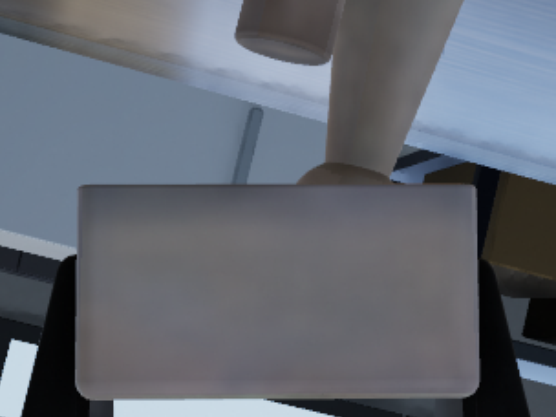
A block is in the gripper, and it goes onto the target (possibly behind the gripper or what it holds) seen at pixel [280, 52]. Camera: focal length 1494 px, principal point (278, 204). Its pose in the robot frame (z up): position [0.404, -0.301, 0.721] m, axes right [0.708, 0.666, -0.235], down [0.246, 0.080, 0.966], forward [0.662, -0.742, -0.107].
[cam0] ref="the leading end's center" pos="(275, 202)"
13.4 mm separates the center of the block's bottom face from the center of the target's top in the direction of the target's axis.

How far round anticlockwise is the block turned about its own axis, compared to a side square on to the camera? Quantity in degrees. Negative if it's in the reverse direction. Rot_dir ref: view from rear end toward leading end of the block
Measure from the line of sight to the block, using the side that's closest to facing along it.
-1
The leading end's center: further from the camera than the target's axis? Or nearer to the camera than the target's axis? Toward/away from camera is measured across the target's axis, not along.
Nearer
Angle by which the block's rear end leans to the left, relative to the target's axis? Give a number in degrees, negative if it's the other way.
-14
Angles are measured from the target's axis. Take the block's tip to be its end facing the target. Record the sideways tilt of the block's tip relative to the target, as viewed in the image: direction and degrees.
Left, 14°
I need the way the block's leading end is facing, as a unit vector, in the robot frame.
[-0.18, -0.16, -0.97]
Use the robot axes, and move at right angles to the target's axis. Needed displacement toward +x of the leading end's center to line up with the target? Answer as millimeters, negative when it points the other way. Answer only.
1
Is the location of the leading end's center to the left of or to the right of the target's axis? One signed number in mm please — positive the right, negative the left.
3
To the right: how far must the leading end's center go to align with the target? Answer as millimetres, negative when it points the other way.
-3
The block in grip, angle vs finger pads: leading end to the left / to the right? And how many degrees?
0°
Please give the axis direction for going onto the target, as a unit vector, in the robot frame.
[0.00, 0.00, -1.00]
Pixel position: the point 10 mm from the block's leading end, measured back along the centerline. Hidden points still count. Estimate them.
(275, 323)
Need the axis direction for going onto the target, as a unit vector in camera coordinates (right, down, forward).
[0.24, -0.97, 0.11]
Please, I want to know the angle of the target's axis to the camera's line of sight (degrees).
78°
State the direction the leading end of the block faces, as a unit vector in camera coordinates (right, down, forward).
[-0.01, -1.00, 0.10]
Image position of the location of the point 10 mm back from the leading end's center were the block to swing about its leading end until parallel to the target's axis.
(246, 320)
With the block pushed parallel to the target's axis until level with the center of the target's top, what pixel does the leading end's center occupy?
(312, 48)
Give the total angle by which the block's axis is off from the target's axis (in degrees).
14°
